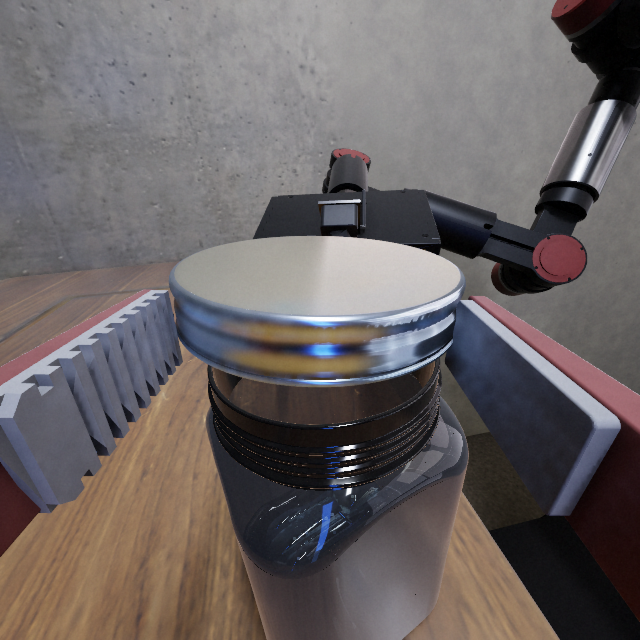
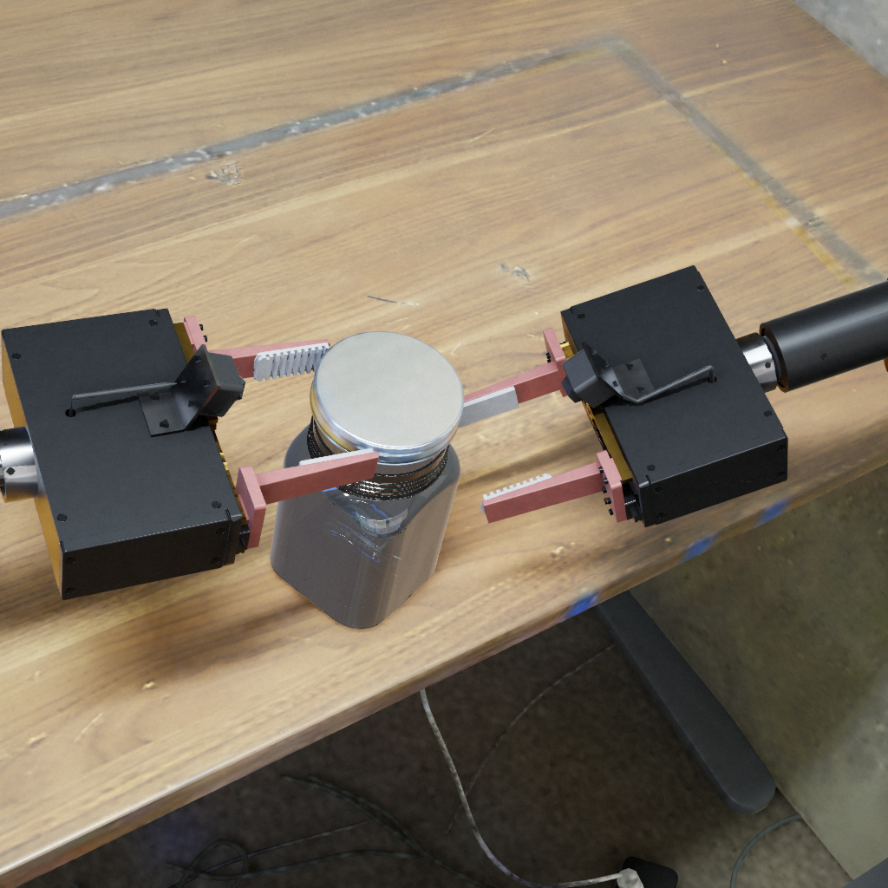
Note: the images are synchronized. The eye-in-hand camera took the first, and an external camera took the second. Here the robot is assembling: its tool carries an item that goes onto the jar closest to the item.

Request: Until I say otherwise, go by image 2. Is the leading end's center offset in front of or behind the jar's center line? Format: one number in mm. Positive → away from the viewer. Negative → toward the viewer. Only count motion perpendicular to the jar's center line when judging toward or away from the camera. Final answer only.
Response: 0.2

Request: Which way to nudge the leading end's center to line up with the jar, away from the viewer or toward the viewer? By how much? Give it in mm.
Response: 0.2 mm toward

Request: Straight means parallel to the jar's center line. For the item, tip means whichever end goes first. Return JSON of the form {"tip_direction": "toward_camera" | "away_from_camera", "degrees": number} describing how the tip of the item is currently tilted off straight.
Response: {"tip_direction": "away_from_camera", "degrees": 3}

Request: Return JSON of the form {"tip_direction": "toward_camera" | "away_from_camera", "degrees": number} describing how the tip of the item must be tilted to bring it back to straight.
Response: {"tip_direction": "toward_camera", "degrees": 3}

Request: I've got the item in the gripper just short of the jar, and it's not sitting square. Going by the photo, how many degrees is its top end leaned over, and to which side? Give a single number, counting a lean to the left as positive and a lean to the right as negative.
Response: -2°

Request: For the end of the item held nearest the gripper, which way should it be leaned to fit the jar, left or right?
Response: left

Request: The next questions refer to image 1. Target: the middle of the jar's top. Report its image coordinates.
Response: (322, 344)

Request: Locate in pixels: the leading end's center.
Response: (317, 308)

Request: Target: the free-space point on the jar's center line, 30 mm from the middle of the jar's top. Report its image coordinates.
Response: (317, 258)

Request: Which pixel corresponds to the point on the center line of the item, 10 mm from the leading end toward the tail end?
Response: (318, 278)

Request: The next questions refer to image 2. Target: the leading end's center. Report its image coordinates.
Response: (384, 405)

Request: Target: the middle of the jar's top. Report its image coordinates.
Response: (382, 423)

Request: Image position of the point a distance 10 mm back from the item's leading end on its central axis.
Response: (387, 394)

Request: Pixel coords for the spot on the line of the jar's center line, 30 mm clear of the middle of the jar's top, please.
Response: (390, 386)

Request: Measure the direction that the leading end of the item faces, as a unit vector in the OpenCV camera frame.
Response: [-0.20, 0.60, 0.77]

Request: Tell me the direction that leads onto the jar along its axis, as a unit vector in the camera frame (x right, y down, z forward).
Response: [-0.17, 0.65, 0.74]

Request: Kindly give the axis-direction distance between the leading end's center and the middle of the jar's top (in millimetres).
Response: 13.8

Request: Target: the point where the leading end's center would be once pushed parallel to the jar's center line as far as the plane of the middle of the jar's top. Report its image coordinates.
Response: (380, 422)

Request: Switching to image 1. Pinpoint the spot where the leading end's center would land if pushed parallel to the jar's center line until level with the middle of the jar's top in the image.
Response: (320, 345)
